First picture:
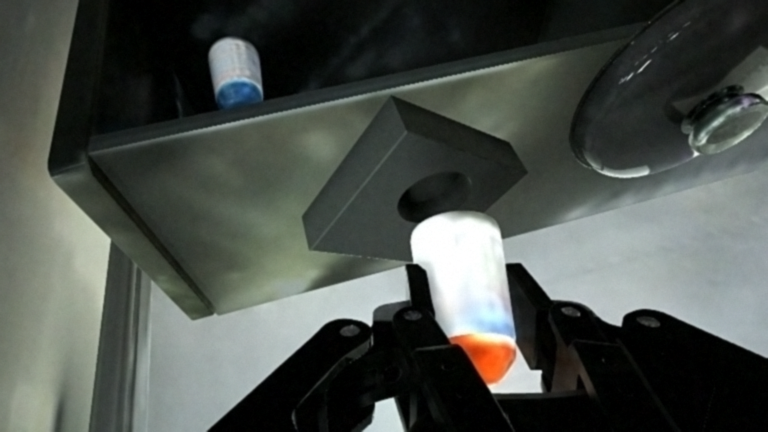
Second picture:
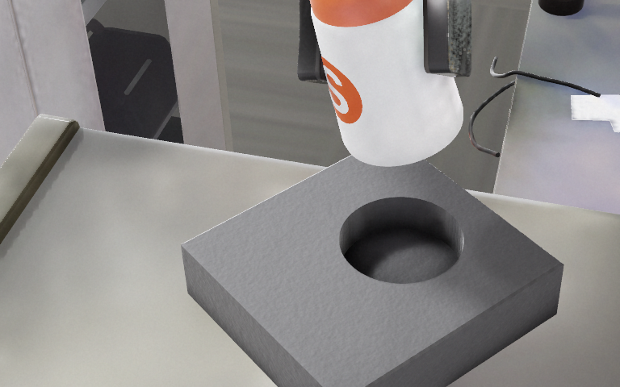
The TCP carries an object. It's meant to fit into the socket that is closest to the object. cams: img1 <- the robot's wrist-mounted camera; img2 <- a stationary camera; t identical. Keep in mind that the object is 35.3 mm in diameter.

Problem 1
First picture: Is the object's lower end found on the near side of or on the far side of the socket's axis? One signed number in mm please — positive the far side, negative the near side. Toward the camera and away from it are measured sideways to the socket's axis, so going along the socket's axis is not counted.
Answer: -15
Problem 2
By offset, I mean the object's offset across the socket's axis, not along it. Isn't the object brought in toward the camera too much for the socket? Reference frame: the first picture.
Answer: Yes
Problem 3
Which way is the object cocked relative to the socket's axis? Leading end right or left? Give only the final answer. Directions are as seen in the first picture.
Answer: Right
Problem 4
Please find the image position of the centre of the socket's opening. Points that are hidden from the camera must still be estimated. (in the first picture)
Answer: (434, 198)
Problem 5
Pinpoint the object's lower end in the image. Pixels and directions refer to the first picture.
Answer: (454, 233)
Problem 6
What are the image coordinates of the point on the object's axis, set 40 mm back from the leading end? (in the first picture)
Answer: (468, 332)
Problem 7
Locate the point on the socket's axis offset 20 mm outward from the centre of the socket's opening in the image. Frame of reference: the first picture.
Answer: (450, 233)
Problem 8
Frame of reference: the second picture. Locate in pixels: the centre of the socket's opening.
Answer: (401, 238)
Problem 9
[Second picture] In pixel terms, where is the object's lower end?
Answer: (403, 127)
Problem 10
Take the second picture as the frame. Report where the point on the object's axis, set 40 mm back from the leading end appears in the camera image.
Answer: (370, 11)
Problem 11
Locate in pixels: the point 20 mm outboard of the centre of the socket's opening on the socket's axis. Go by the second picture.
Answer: (402, 187)
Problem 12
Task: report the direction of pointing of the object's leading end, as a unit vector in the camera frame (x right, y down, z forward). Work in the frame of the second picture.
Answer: [0.27, 0.74, 0.62]
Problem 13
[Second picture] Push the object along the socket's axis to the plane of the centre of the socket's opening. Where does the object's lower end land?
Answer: (402, 203)
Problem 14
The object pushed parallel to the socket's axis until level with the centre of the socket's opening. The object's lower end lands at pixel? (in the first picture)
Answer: (430, 179)
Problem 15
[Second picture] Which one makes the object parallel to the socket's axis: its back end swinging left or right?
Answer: Right
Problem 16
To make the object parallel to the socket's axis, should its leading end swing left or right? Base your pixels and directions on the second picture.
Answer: Left
